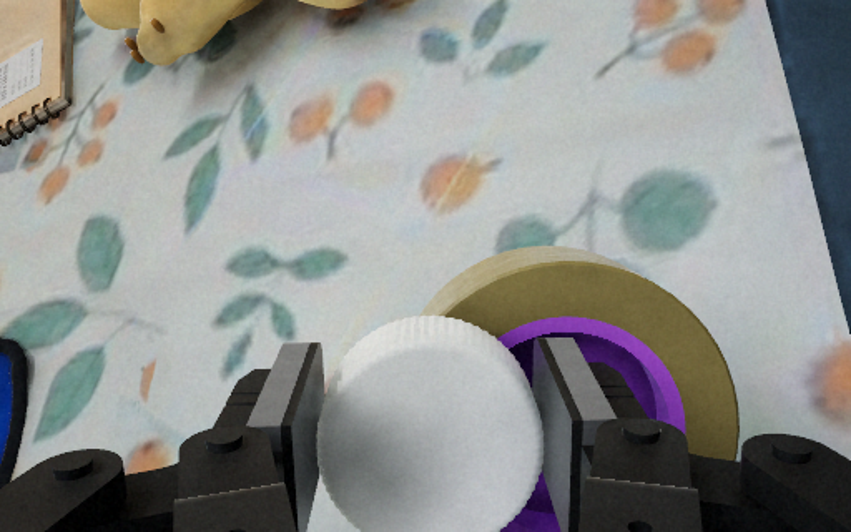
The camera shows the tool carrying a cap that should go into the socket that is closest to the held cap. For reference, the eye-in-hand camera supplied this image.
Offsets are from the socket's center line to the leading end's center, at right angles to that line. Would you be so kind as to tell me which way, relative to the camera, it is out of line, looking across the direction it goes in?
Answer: Toward the camera
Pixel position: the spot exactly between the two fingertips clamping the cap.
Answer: (429, 399)
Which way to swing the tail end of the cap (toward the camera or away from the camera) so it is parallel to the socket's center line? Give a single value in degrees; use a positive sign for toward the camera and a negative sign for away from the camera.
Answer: 3.8
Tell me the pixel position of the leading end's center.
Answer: (429, 416)
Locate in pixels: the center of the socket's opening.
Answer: (565, 434)
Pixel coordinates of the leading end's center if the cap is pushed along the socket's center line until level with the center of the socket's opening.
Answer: (429, 412)
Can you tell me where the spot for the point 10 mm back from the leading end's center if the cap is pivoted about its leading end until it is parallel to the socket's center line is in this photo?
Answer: (429, 433)
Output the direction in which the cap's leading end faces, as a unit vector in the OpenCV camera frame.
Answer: [-0.01, -0.19, 0.98]
